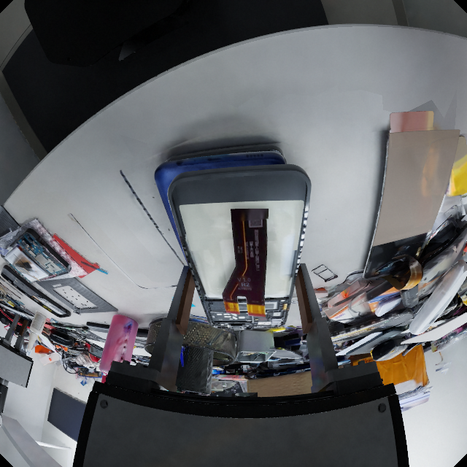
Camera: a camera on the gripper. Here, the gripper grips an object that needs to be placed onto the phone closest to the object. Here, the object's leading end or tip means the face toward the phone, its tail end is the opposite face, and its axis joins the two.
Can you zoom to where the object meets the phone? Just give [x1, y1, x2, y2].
[90, 70, 370, 350]
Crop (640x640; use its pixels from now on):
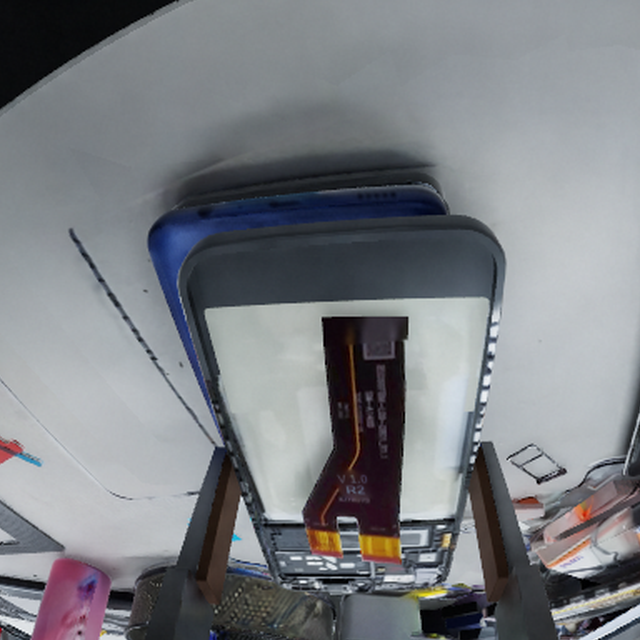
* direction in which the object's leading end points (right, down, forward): [0.05, -0.65, 0.76]
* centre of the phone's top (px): x=325, y=433
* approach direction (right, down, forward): [0.02, -0.70, 0.71]

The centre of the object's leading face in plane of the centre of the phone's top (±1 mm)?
no
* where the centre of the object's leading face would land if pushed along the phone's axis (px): x=353, y=434

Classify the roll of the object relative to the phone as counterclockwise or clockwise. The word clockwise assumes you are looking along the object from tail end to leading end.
clockwise

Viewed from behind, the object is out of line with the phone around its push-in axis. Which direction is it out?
Clockwise
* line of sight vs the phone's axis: 51.5°

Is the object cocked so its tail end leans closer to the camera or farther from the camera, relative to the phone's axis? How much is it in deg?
closer, 4.2°

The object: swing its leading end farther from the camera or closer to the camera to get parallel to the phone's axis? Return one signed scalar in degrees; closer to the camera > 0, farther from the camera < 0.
4.2

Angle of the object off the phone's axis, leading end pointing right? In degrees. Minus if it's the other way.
1.2

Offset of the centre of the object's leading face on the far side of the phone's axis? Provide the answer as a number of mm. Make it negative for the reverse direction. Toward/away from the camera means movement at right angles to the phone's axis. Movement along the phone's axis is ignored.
0
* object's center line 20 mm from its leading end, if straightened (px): x=353, y=518

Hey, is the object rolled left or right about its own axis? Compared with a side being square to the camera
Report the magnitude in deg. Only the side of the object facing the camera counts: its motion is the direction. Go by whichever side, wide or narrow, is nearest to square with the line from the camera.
left, 2.9°
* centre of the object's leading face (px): x=353, y=463
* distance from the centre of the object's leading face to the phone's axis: 9 mm
